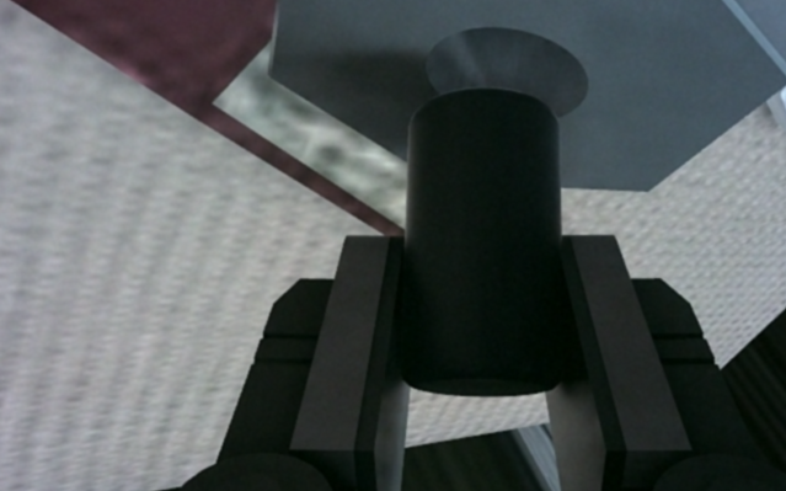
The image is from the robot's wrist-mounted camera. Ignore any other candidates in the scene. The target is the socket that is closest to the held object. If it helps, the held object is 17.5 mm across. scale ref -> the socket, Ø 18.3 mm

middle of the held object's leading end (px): [484, 118]
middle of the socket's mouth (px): [506, 79]
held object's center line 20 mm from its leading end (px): [482, 283]
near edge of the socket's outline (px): [516, 29]
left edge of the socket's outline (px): [425, 65]
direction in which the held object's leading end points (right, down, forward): [0.02, -0.97, 0.26]
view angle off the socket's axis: 57°
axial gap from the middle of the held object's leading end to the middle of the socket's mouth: 2.4 mm
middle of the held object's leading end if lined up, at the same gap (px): [502, 98]
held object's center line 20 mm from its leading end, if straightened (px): [454, 276]
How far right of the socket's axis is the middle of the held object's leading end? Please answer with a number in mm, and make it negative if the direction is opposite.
-1.7
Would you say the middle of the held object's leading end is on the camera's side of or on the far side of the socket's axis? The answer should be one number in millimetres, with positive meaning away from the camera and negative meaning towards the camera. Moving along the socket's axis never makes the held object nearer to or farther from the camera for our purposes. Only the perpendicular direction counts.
5.0
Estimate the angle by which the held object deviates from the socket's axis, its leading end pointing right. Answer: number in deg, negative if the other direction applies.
-9
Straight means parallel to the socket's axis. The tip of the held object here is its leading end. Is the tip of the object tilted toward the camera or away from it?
toward
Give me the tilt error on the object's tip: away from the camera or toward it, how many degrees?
Toward the camera, 4°
